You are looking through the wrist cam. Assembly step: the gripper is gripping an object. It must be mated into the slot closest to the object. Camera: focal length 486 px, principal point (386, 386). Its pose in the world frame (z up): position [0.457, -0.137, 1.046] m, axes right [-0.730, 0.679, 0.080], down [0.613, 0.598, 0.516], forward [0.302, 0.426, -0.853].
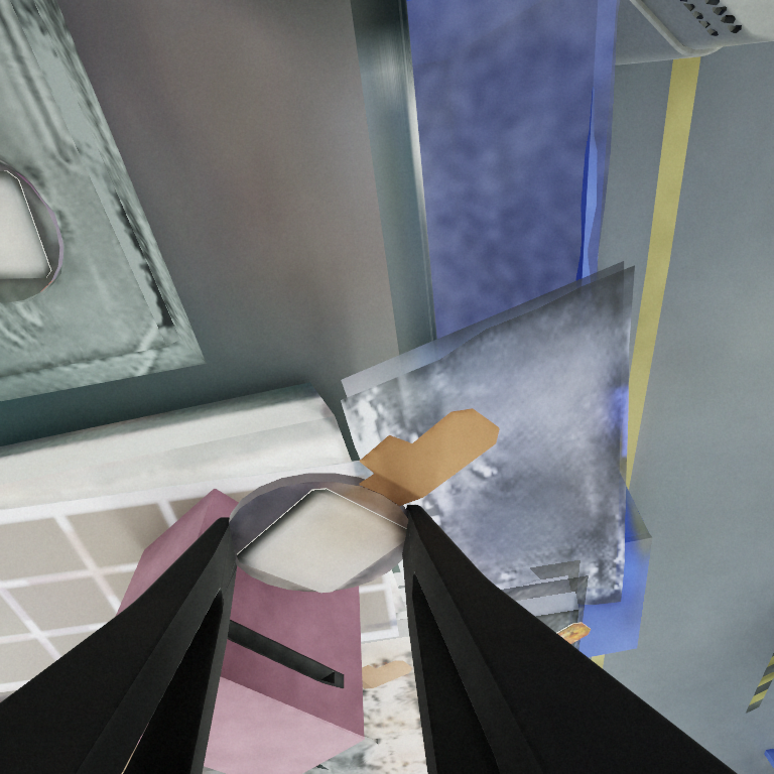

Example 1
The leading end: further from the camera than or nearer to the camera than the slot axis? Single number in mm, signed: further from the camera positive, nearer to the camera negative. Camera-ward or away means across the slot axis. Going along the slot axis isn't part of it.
-8

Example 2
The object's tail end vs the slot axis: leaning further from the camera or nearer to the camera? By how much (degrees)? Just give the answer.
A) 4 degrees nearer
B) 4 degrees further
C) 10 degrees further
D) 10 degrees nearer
D

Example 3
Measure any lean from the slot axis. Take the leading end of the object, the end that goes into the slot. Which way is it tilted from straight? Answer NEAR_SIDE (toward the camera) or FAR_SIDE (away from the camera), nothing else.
FAR_SIDE

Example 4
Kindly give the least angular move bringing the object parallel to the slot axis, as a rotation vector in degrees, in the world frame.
[0, -7, -7]

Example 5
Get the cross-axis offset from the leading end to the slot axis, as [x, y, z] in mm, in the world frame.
[0.0, 16.6, 4.0]

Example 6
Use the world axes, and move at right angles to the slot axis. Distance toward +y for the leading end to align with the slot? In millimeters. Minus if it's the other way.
17

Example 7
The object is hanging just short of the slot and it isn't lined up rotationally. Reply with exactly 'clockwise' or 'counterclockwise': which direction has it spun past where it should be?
counterclockwise

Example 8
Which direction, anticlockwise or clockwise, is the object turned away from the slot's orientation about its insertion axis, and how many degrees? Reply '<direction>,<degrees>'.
anticlockwise,5

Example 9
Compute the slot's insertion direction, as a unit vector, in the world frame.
[1.00, 0.00, 0.00]

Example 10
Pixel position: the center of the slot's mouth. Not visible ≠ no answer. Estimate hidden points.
(276, 651)

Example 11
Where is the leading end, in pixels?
(270, 580)

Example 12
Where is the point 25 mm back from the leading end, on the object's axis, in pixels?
(331, 531)

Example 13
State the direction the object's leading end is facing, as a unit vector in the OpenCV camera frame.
[-0.65, 0.61, 0.45]

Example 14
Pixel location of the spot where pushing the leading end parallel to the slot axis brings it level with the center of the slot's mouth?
(227, 612)

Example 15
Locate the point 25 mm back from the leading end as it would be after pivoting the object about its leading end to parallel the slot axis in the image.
(342, 527)
